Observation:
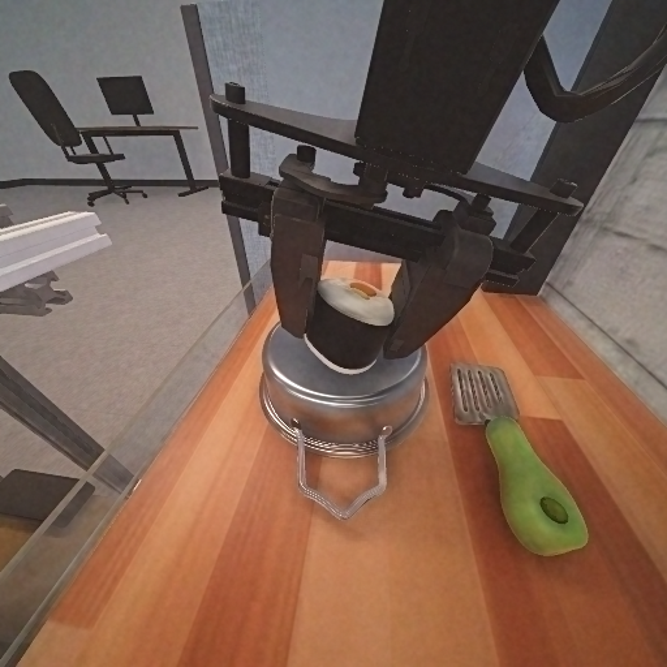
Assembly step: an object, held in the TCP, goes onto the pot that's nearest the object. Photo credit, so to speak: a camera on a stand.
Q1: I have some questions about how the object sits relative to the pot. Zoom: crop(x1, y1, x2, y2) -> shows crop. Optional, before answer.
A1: crop(140, 250, 470, 580)
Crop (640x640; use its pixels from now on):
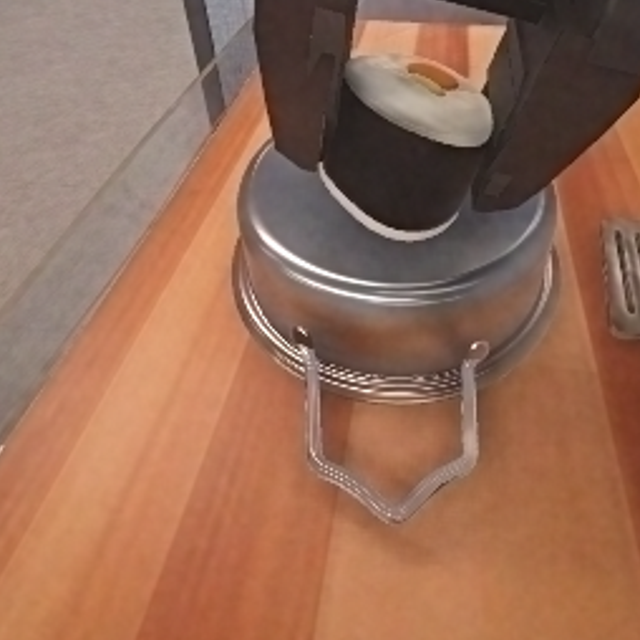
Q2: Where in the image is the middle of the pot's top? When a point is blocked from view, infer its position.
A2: (395, 169)
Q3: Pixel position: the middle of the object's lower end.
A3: (390, 183)
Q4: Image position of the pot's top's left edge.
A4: (246, 167)
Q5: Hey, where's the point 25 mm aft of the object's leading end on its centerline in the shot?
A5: (420, 90)
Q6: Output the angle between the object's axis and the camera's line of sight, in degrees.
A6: 54°
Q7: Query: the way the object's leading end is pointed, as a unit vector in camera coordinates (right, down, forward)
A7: [-0.24, 0.79, 0.56]
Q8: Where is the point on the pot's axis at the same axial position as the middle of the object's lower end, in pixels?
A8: (396, 143)
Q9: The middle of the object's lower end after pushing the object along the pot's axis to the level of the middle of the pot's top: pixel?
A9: (390, 211)
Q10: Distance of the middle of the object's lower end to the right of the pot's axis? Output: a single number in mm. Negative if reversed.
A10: -1.3
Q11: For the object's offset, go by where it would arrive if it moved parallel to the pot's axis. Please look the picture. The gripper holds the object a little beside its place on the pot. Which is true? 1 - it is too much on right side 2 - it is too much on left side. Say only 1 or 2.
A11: 2
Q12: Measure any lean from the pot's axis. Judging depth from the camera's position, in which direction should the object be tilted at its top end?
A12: Toward the camera's position
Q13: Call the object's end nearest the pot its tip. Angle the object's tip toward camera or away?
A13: away
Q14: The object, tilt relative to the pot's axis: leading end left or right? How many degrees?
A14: Left, 14°
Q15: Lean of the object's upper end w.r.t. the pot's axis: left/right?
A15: Right
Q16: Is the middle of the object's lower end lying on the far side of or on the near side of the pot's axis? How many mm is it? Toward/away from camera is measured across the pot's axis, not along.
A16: Near side, 16.2 mm
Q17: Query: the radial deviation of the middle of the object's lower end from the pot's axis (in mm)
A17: 16.3 mm
